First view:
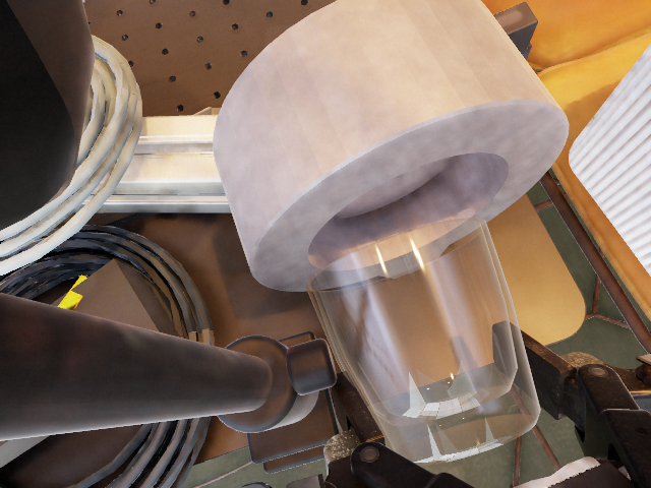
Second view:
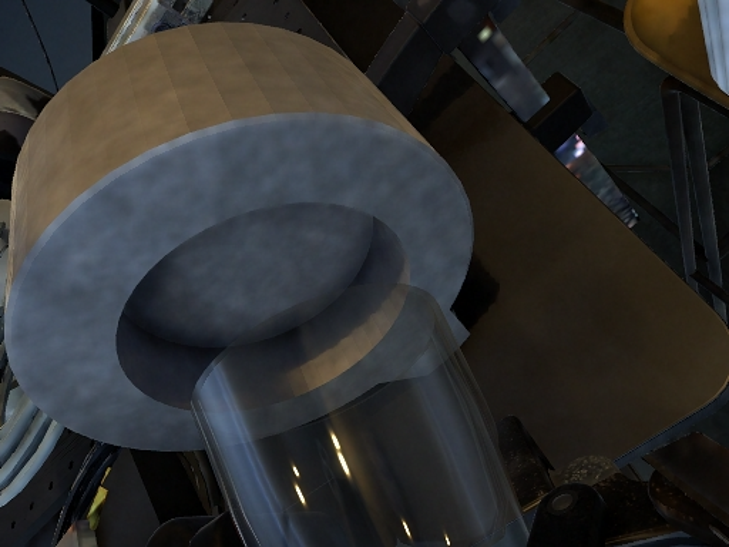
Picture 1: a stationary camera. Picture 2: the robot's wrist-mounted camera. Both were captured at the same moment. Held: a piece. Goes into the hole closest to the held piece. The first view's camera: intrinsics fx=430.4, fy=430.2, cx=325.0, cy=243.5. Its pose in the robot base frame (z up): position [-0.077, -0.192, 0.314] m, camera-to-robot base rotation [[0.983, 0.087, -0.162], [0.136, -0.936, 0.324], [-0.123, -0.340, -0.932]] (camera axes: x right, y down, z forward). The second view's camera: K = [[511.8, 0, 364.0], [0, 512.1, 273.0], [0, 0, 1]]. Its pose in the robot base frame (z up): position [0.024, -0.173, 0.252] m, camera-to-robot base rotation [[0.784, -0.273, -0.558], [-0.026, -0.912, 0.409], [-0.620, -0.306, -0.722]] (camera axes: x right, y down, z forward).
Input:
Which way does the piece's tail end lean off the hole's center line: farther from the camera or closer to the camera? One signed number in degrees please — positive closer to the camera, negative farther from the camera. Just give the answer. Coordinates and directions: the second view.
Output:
-6
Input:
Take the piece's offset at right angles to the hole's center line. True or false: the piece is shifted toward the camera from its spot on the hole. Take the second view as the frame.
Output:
False
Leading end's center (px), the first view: (394, 259)
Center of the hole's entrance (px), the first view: (407, 221)
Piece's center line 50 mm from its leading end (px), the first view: (440, 380)
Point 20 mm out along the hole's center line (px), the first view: (431, 269)
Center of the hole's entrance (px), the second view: (278, 323)
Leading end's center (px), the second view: (325, 369)
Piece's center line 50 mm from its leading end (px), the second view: (400, 543)
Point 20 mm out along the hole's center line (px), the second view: (302, 384)
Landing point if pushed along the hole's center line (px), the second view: (318, 355)
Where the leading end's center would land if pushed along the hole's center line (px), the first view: (389, 248)
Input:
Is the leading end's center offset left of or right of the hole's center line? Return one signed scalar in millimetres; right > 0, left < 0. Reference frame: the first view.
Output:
-10.7
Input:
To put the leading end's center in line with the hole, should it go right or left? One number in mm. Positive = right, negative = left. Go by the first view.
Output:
10.7
